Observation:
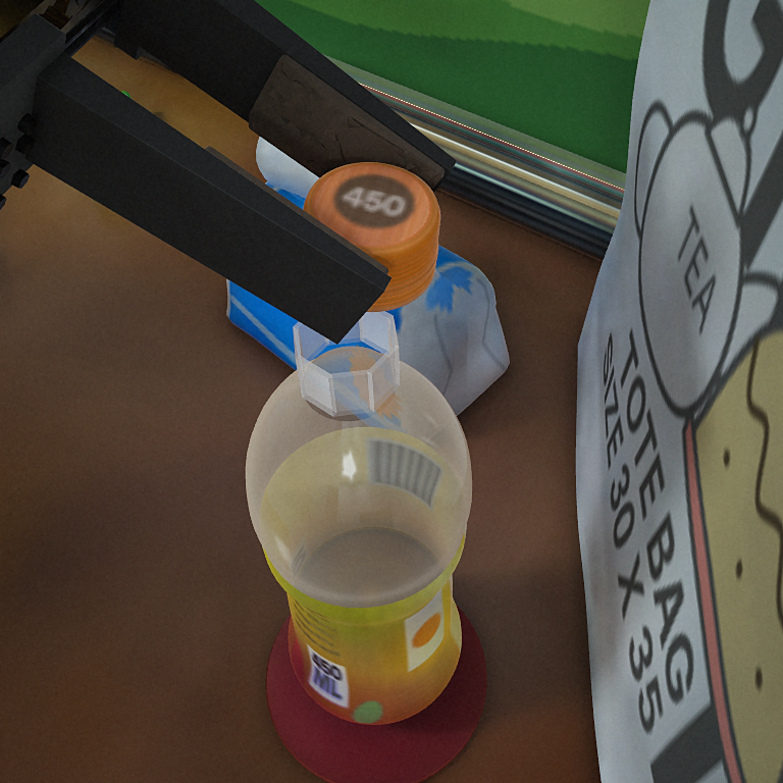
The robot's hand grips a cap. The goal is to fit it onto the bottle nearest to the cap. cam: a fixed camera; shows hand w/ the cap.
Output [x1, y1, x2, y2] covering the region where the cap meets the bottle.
[240, 100, 520, 380]
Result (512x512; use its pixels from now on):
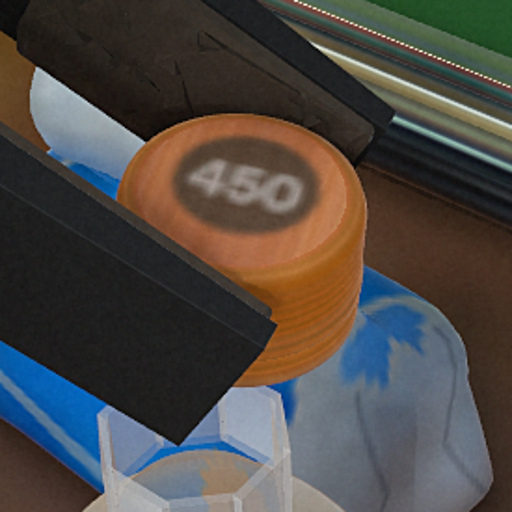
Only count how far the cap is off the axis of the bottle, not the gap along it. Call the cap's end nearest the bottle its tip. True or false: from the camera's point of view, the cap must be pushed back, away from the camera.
False
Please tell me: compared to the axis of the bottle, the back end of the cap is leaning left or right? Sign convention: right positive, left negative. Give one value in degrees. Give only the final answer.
5
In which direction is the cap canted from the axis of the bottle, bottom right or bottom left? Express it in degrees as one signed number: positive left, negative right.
5
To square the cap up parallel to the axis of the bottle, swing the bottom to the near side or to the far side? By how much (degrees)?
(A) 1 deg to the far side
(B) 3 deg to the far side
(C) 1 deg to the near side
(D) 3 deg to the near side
D
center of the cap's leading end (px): (237,297)
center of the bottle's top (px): (192,432)
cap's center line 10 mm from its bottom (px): (240,242)
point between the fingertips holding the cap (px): (282,273)
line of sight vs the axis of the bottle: 42 deg
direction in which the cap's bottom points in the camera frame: [-0.06, 0.57, 0.82]
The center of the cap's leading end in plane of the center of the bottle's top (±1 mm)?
no
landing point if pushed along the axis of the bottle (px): (240,357)
